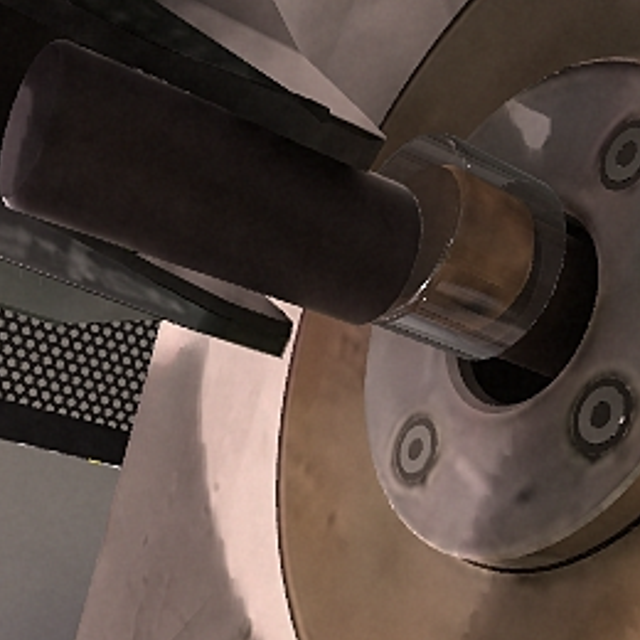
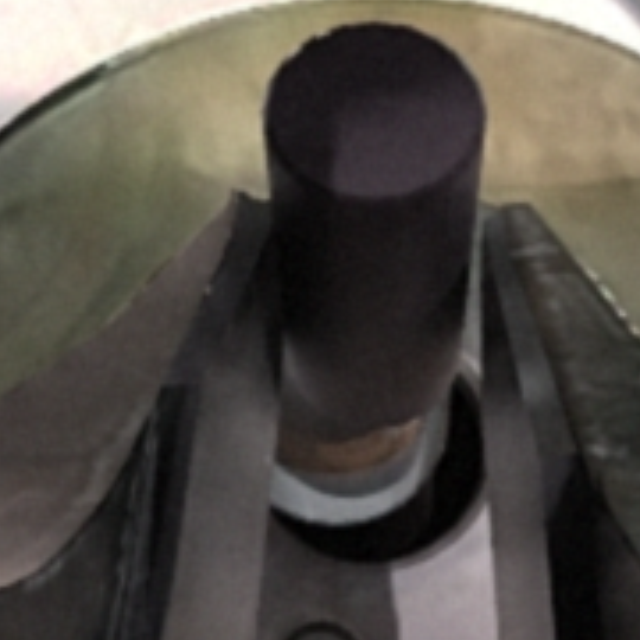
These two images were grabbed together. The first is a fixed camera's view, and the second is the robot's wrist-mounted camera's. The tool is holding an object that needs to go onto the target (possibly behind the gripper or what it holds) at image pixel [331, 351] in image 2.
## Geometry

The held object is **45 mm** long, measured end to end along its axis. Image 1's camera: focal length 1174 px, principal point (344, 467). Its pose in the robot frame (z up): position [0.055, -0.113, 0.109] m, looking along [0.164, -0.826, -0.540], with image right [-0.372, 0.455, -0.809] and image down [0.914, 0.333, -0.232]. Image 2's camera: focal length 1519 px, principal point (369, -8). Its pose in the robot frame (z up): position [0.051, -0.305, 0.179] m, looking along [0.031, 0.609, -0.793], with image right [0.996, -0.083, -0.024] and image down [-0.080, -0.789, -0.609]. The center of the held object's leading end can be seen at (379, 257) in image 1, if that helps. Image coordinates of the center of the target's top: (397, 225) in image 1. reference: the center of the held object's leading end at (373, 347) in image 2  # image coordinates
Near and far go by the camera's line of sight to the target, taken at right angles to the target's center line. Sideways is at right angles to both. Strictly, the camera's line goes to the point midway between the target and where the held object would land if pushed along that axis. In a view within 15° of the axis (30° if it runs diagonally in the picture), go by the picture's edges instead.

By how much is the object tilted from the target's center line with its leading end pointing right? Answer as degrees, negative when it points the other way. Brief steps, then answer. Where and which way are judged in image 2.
Leading end at (373, 347)
30 mm back along its center line: (374, 200)
If it were straight, that would be at (366, 201)
The difference has a component of 7.8 px right
At about 11.53 px/mm, that's 7.8 / 11.53 = 0.7 mm
Its back end leans asin(0.7 / 30) = 1° that way, so its leading end points left
=> -1

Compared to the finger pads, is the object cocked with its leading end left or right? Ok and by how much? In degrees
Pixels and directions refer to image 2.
0 degrees
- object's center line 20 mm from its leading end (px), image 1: (237, 202)
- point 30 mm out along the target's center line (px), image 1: (180, 129)
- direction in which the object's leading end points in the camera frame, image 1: [0.82, 0.21, 0.53]
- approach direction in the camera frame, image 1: [0.81, 0.23, 0.54]
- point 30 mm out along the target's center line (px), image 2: (316, 206)
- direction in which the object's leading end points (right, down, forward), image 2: [0.00, 0.61, 0.79]
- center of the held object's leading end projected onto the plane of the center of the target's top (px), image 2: (374, 350)
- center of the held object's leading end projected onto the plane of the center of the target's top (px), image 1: (382, 258)

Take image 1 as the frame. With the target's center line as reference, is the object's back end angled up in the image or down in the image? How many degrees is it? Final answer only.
1 degree down
